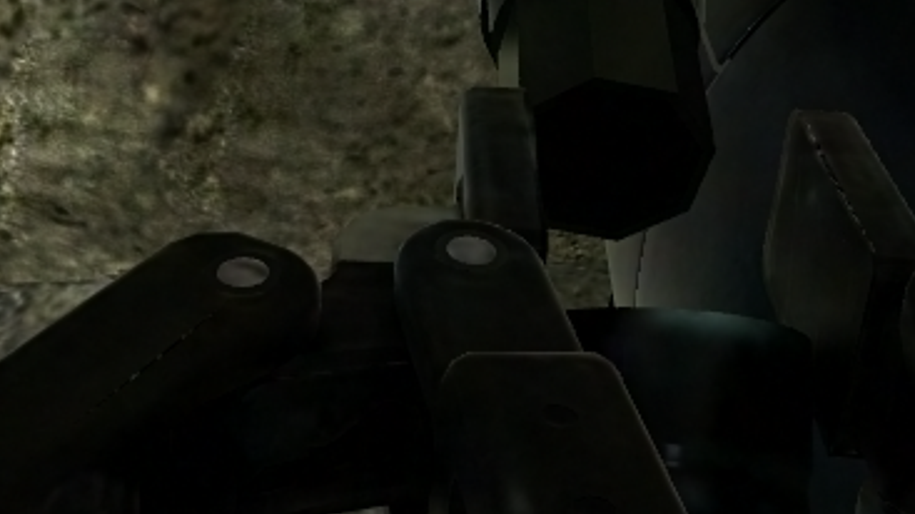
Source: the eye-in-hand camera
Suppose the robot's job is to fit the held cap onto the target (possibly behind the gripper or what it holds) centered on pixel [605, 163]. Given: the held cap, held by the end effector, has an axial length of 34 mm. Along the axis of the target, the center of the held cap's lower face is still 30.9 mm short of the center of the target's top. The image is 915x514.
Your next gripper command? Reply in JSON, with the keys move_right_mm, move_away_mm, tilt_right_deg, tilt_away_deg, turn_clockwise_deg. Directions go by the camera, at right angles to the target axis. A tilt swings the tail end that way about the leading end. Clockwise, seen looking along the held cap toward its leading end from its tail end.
{"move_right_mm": -3.5, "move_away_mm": 1.6, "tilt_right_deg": 8, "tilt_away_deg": -32, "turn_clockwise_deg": 0}
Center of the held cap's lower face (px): (657,339)
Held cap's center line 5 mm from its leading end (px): (656,387)
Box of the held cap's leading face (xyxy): [507, 306, 811, 366]
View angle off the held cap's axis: 79°
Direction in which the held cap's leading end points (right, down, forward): [0.08, -0.95, 0.30]
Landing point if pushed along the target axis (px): (633,149)
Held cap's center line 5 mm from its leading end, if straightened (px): (661,375)
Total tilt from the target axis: 33°
